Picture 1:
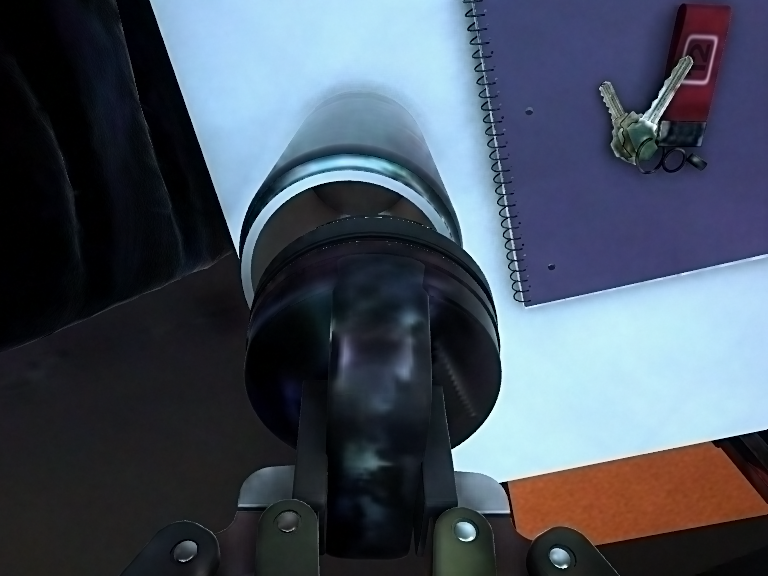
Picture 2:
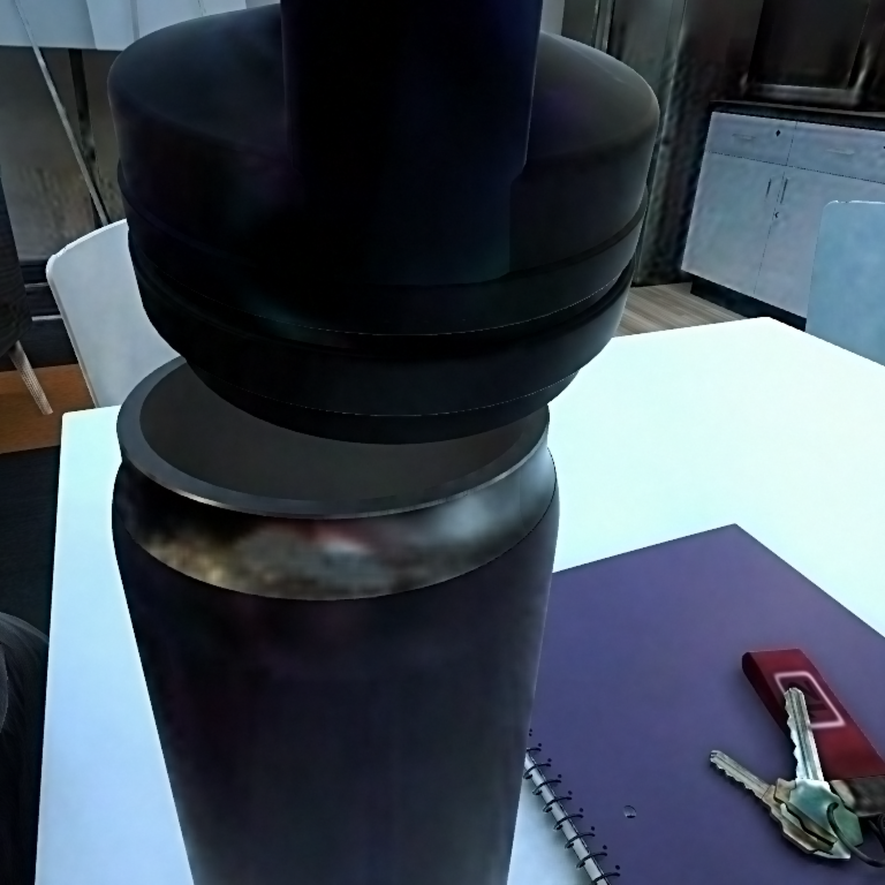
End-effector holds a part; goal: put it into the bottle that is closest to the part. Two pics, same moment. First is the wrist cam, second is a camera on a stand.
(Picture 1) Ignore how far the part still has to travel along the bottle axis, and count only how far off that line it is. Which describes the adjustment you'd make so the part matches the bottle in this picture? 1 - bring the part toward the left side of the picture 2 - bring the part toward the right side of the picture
1
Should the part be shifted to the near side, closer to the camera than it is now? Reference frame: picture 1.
Yes
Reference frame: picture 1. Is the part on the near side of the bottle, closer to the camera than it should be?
No
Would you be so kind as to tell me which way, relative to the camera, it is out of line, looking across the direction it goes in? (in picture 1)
Away from the camera
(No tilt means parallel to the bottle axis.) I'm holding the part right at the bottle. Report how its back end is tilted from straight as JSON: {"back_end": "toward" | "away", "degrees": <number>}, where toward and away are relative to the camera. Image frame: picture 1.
{"back_end": "away", "degrees": 13}
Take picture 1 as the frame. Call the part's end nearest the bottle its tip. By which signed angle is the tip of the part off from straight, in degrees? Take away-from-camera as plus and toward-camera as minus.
-13°
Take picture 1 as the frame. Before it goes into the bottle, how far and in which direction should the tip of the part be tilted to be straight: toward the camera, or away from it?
13° away from the camera
